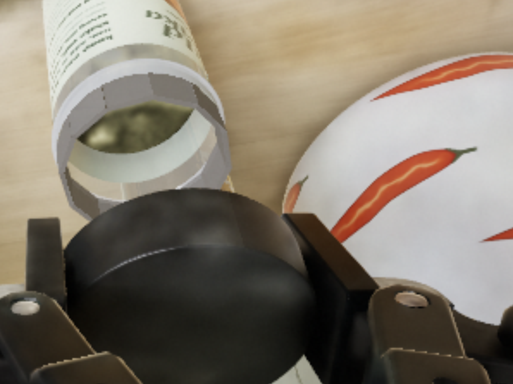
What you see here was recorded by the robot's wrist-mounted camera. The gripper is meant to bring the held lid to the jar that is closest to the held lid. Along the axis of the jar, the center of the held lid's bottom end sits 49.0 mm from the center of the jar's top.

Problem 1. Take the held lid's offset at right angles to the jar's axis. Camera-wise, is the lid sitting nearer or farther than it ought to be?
nearer
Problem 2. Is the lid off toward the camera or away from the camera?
toward the camera
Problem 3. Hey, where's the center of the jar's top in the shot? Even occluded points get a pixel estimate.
[145, 170]
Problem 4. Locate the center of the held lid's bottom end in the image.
[174, 282]
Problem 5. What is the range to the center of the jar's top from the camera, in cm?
20.3 cm
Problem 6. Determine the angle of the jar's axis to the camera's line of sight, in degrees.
37.9°
